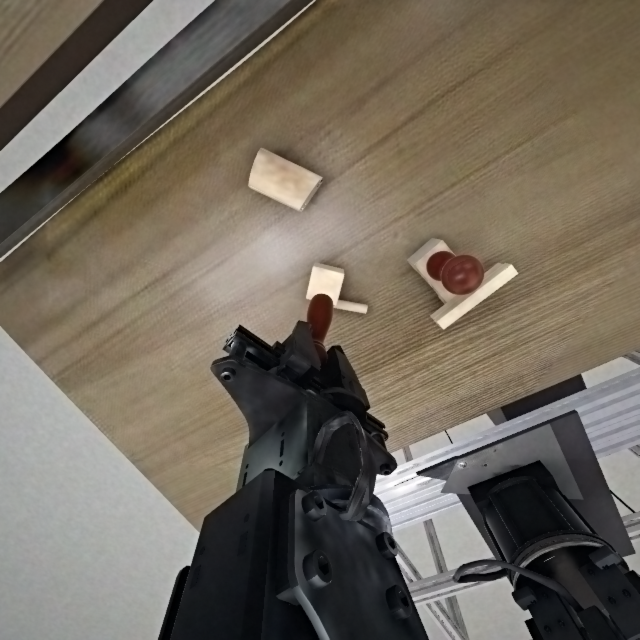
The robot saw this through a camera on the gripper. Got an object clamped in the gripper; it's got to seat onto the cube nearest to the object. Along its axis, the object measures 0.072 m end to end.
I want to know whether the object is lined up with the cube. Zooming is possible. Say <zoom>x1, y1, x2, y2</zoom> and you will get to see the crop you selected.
<zoom>270, 260, 390, 380</zoom>
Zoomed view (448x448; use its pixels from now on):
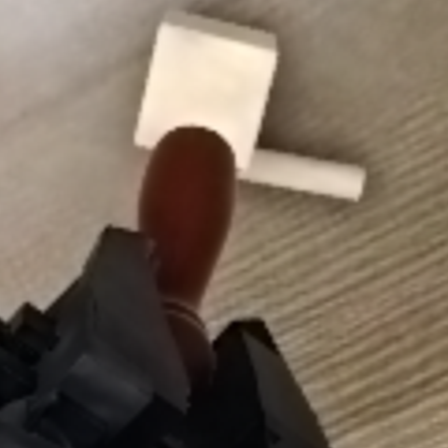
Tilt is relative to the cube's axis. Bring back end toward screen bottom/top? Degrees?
Toward screen top, 15.2°
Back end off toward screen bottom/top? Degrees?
Toward screen bottom, 15.2°
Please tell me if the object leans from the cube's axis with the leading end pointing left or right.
Right
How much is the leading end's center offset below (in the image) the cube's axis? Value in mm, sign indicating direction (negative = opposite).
4.3
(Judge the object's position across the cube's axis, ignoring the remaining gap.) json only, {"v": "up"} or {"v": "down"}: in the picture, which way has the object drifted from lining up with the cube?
{"v": "down"}
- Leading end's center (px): (194, 159)
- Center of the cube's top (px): (204, 100)
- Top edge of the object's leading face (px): (193, 122)
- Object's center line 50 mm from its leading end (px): (167, 311)
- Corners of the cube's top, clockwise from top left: (159, 24), (279, 52), (248, 173), (132, 145)
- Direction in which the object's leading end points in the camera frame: [0.10, -0.56, 0.82]
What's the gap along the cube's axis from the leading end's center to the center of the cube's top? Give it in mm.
Can't tell exactly when looking along the axis: probably 22 to 49 mm. A look from the side would help.
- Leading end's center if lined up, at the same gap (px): (197, 139)
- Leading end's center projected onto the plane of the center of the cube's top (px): (202, 117)
